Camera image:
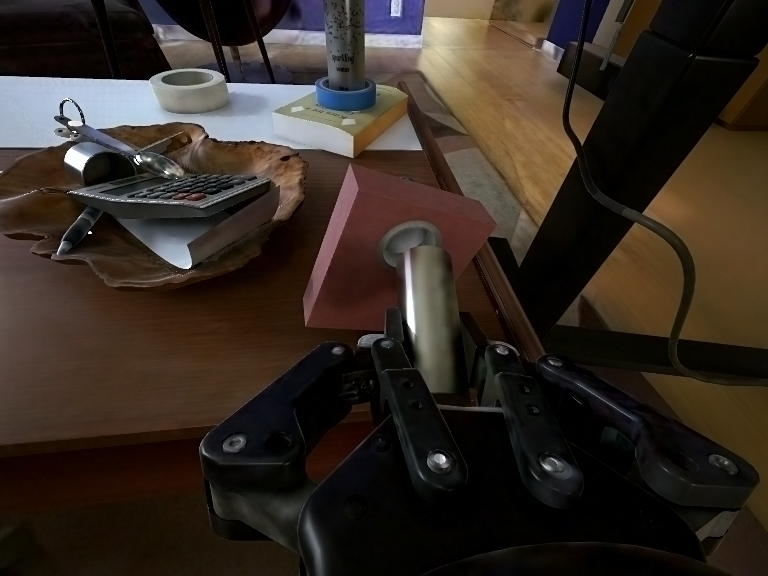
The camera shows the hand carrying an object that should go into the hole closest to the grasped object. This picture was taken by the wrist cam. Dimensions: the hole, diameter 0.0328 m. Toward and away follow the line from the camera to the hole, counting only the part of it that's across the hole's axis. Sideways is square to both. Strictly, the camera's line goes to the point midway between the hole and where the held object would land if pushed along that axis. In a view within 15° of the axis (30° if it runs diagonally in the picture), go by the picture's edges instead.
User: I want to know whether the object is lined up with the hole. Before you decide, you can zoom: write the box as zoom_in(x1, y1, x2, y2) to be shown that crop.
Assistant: zoom_in(310, 170, 610, 470)
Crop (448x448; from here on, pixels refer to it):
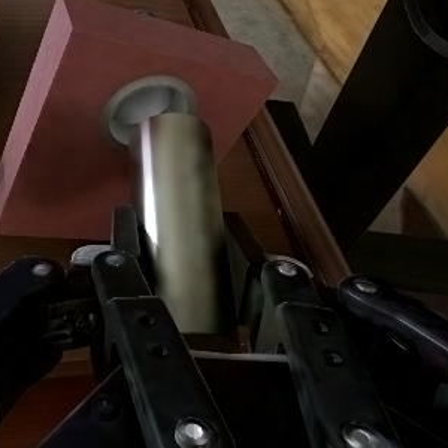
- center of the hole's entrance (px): [148, 117]
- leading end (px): [169, 139]
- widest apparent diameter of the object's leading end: 83 px
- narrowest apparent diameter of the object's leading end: 50 px
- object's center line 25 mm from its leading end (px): [174, 195]
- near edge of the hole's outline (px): [136, 89]
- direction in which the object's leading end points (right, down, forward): [0.01, -0.84, 0.55]
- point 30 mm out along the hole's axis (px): [171, 170]

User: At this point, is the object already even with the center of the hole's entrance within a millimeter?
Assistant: no
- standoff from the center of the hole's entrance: 15.3 mm
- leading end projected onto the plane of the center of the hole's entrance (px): [158, 114]
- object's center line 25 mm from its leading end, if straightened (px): [191, 188]

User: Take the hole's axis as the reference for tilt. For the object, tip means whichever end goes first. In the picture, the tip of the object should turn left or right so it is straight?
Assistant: left

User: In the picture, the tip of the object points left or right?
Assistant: right

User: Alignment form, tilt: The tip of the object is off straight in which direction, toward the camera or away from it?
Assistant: The tip is off straight by 3° toward the camera.
